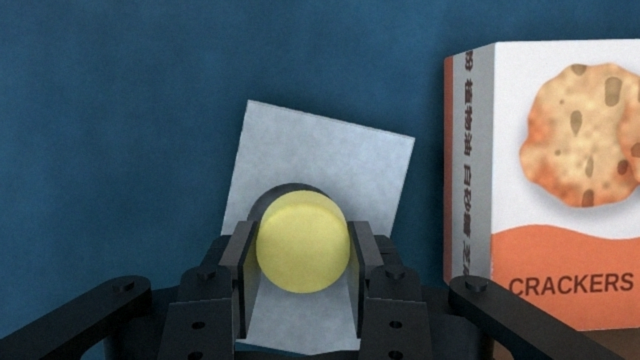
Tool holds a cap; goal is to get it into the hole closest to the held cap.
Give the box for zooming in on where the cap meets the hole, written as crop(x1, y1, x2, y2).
crop(210, 140, 390, 320)
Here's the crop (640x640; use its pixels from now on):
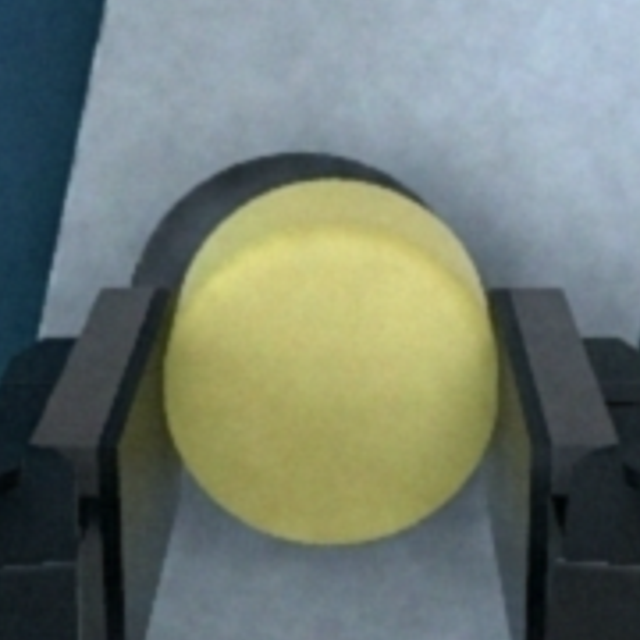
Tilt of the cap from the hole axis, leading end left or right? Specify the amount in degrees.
Right, 1°
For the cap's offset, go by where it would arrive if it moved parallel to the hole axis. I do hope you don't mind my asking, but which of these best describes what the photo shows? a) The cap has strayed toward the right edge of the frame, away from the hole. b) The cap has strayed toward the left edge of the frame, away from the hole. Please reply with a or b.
a
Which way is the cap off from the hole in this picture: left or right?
right
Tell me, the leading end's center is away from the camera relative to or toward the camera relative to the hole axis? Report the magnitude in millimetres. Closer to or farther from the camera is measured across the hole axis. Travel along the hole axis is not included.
Toward, 1 mm
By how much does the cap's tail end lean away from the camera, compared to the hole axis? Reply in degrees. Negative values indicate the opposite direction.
3
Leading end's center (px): [332, 330]
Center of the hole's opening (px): [301, 323]
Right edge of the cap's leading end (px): [487, 327]
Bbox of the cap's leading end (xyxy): [177, 179, 487, 474]
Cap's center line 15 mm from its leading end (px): [331, 382]
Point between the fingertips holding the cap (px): [333, 409]
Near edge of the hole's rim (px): [297, 152]
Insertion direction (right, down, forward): [-0.05, -0.16, 0.99]
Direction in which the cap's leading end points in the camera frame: [-0.03, -0.21, 0.98]
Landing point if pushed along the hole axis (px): [331, 315]
